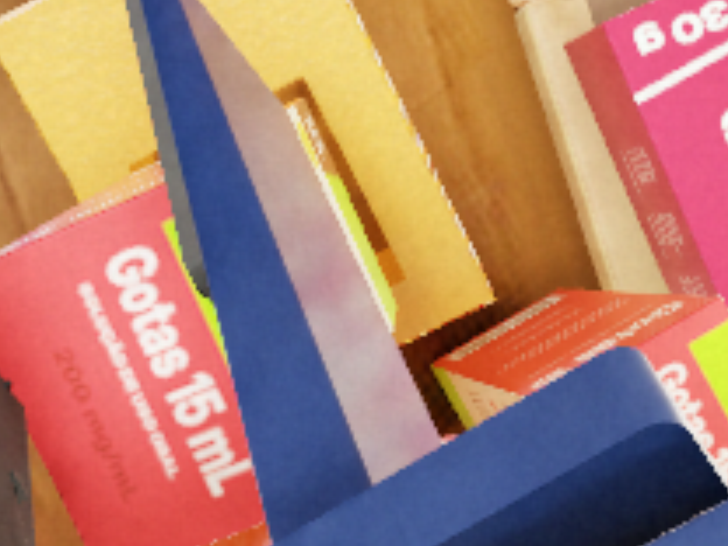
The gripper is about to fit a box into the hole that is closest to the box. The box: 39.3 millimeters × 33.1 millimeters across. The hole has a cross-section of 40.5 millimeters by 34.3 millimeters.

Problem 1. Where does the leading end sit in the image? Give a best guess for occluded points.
[263, 241]
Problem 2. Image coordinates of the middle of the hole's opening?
[268, 223]
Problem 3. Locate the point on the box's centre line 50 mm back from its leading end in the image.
[214, 306]
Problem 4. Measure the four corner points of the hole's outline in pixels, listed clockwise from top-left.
[126, 166], [303, 75], [407, 279], [235, 362]
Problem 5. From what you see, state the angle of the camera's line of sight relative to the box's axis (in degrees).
13°
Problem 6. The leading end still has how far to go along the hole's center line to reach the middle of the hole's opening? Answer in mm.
Unclear when looking along the axis: about 0 to 21 mm. A look from the side would help.
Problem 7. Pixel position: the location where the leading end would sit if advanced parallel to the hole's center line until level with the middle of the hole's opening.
[264, 231]
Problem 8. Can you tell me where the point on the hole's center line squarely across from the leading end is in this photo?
[267, 232]
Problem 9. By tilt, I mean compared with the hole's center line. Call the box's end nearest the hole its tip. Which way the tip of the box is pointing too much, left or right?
It points too much to the right.
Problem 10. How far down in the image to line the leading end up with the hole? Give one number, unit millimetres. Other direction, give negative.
-1.5
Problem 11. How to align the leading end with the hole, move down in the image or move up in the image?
Up
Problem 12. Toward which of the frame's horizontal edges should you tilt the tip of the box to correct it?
Toward the top edge
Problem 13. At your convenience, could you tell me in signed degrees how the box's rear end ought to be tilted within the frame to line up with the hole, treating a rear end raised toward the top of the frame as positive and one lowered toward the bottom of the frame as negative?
-5°
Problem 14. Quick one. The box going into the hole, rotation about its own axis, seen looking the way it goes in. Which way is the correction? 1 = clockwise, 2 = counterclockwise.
2
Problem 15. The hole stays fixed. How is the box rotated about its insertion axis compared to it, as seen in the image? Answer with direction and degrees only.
clockwise 3 degrees
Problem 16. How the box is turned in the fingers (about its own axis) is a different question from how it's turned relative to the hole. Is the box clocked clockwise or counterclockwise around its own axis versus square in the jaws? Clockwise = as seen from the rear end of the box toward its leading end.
Clockwise
